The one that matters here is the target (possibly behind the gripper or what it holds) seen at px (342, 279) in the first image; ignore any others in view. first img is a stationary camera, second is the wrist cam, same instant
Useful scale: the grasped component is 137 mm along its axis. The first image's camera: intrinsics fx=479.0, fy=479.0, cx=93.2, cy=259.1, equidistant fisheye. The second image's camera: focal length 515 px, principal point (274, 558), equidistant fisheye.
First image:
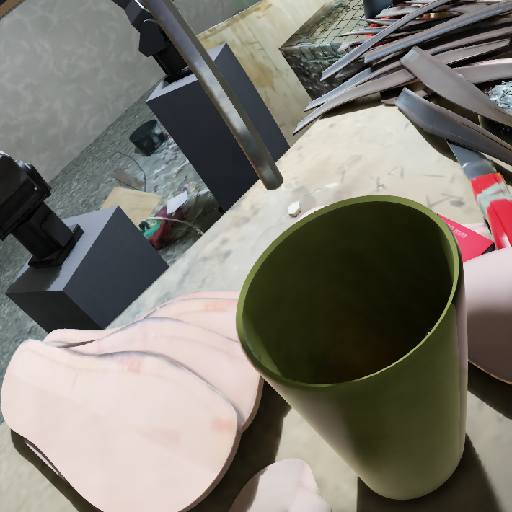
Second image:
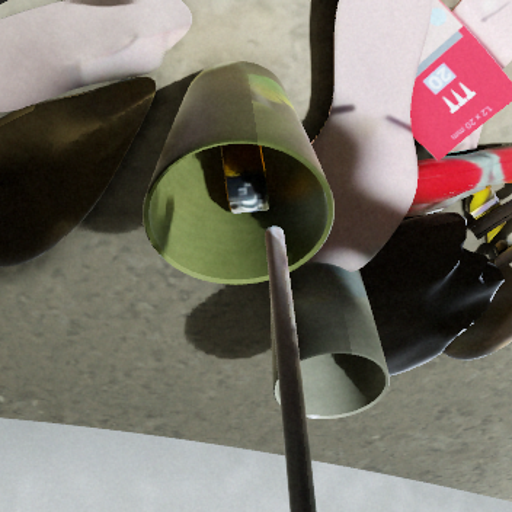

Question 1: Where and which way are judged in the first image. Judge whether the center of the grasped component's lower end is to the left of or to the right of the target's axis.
Left
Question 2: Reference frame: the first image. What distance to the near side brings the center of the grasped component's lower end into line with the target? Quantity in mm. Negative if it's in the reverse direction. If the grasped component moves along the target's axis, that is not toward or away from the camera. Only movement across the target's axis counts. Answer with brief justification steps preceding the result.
The first image: leading end at (275, 185), target at (342, 279)
The second image: leading end at (274, 231), target at (238, 219)
Let g be the gap along the axis, d the offset away from the first image's camera, and s the offset to the right in the first image
s ≈ -4.4 mm
In the first image it looks 33.0 mm out along the axis: 0.71 g + 0.7 d + 0.01 s = 33.0
In the second image it looks 4.7 mm out along the axis: 0.58 g - 0.51 d + 0.64 s = 4.7
Solving: g = 28.8 mm, d = 18.0 mm
Answer: 18.0
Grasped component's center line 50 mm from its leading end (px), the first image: (185, 40)
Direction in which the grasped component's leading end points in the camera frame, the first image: [0.60, 0.67, 0.44]
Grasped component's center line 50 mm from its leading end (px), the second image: (286, 341)
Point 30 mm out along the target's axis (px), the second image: (240, 266)
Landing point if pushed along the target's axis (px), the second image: (269, 188)
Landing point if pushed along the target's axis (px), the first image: (312, 251)
